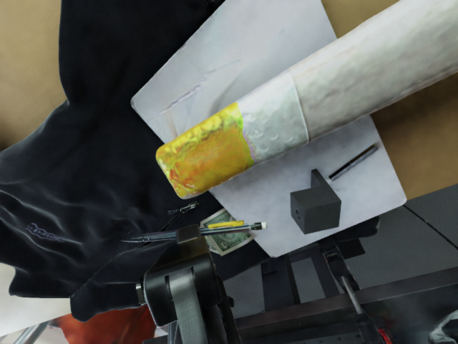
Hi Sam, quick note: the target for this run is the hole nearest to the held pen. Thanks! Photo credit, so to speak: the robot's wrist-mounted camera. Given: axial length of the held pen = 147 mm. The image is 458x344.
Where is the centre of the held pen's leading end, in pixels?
(266, 225)

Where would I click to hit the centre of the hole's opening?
(297, 214)

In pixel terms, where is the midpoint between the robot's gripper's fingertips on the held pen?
(188, 232)

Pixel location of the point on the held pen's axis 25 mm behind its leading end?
(241, 227)

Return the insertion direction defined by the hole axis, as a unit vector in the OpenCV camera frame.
[0.98, -0.21, 0.03]

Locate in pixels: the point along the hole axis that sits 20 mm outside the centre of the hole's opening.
(278, 219)

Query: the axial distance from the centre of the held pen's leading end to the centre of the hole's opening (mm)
32 mm

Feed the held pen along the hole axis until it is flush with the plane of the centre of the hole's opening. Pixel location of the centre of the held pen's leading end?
(297, 218)

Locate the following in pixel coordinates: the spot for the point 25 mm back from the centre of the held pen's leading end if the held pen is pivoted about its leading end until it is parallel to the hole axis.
(242, 230)

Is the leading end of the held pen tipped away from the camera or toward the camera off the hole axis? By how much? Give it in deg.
Toward, 2°

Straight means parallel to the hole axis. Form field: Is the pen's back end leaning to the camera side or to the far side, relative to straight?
The back end leans 2° to the far side.

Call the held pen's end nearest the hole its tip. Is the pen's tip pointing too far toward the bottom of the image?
Yes

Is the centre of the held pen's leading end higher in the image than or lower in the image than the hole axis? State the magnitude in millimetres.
Lower, 3 mm

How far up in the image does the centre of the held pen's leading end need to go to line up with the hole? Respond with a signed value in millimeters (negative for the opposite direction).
3

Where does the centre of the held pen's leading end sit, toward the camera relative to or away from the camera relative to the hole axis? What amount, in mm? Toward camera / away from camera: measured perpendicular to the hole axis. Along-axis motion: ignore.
Can't tell exactly from this view: probably between 0 mm and 12 mm away. A closer look or another angle would help.
